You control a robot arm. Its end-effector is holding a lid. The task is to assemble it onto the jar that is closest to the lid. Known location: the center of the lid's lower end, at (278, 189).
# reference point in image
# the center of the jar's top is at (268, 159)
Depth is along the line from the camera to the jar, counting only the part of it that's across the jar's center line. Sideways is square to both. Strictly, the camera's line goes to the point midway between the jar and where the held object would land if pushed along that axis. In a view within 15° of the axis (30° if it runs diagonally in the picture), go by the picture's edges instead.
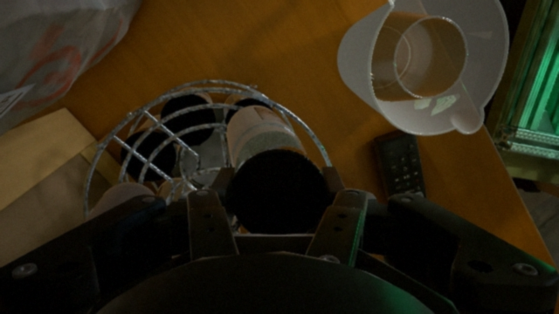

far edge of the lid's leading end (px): (297, 227)
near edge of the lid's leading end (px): (258, 149)
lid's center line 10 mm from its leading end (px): (278, 195)
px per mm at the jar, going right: 1.8
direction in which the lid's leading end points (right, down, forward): [-0.02, -0.20, 0.98]
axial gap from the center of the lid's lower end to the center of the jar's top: 3.0 cm
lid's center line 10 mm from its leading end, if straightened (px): (282, 196)
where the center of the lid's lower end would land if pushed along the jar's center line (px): (269, 170)
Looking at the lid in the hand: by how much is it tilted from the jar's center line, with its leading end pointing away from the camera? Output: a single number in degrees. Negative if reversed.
8
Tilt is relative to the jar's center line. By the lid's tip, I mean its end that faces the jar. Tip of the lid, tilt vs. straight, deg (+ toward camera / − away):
-8°
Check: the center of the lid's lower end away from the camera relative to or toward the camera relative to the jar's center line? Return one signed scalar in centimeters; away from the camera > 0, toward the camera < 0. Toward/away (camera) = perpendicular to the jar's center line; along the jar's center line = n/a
0.6
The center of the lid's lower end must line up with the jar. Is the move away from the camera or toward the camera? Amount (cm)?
toward, 0.6 cm
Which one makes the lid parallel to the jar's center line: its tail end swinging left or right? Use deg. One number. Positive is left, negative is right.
-7
